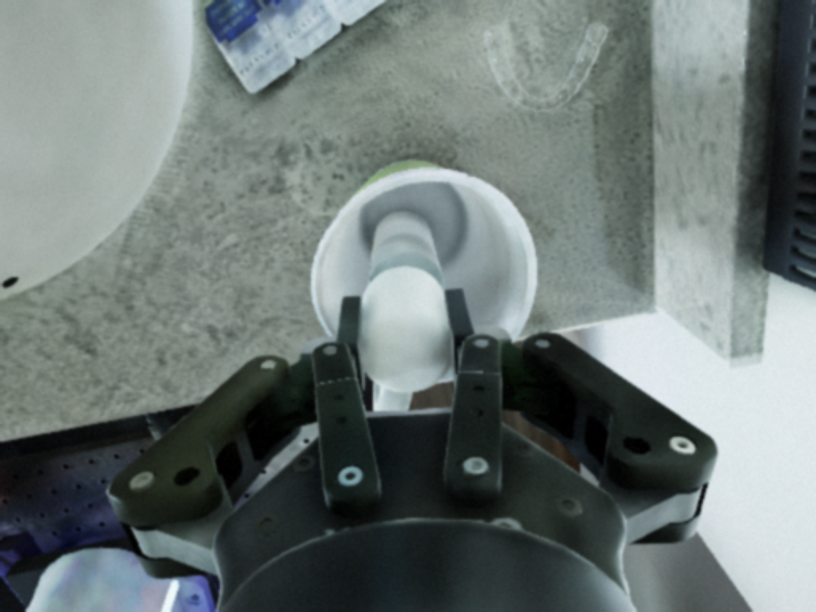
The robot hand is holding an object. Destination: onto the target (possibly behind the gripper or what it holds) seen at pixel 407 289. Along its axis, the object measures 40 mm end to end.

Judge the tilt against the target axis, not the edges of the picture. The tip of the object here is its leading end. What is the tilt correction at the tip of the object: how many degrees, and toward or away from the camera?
3° away from the camera
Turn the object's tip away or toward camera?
away
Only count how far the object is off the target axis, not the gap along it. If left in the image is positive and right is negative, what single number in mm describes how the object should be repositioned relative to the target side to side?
-2.1 mm
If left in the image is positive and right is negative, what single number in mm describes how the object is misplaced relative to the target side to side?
+2.1 mm
